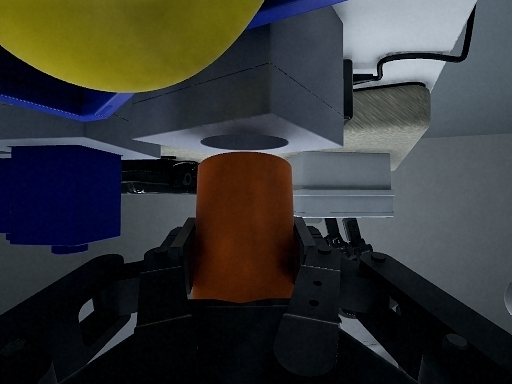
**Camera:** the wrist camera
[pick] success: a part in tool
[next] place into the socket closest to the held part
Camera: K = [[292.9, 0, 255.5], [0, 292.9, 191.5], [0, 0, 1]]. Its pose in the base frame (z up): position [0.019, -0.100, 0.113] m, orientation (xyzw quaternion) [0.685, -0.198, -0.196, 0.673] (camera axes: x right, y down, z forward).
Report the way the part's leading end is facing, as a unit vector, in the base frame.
[-0.14, -0.20, -0.97]
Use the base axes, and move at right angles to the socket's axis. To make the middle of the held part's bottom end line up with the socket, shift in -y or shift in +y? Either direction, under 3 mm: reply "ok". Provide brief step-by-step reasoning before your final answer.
Move right ≈ -0.2 mm, along [0.82, -0.57, 0.00]
Move away from the camera ≈ 23.3 mm, along [-0.57, -0.82, 0.00]
y: -0.2 × -0.57 + 23.3 × -0.82 = -19.0 mm
Final answer: -y
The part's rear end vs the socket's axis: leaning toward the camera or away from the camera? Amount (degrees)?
toward, 14 deg
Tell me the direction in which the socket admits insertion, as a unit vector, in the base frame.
[0.00, 0.00, -1.00]
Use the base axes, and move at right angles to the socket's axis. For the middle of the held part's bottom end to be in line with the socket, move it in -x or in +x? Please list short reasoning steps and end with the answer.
Move right ≈ -0.2 mm, along [0.82, -0.57, 0.00]
Move away from the camera ≈ 23.3 mm, along [-0.57, -0.82, 0.00]
x: -0.2 × 0.82 + 23.3 × -0.57 = -13.4 mm
Final answer: -x
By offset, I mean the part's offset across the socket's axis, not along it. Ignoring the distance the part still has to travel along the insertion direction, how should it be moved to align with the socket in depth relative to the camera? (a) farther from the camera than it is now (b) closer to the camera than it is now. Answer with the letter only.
a
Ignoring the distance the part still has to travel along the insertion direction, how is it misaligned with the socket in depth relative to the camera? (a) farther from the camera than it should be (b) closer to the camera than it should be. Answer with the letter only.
b
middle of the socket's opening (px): [244, 143]
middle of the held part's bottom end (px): [245, 169]
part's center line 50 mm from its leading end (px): [245, 268]
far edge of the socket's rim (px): [244, 150]
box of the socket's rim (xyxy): [200, 134, 288, 150]
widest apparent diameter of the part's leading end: 94 px
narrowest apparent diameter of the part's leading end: 31 px
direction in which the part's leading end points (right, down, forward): [-0.01, -0.97, 0.26]
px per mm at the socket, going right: 1.7
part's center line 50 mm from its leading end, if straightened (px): [244, 265]
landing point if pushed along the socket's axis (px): [245, 135]
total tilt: 14 deg
